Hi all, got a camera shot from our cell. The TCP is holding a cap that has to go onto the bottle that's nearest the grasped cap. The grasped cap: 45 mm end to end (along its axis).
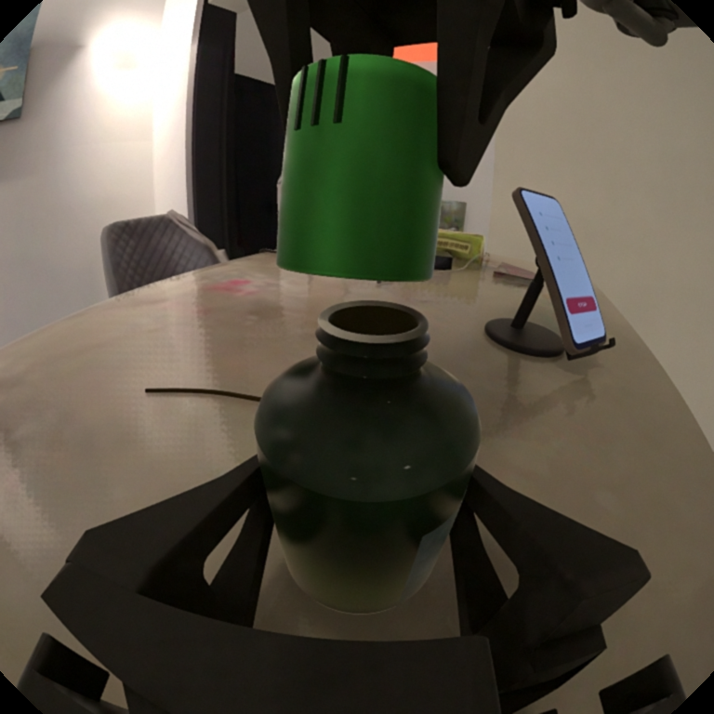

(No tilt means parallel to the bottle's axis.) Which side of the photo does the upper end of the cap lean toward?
The right.
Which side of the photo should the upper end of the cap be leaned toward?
The left.
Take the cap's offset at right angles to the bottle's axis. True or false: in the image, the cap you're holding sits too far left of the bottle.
True
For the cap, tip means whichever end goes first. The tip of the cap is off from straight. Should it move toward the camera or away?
away
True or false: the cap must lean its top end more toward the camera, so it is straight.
True
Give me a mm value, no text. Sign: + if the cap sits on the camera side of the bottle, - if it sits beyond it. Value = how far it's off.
-7
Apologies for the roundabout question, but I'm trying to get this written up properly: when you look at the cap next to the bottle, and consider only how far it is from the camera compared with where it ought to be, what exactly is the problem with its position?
It's too far from the camera
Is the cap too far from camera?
Yes
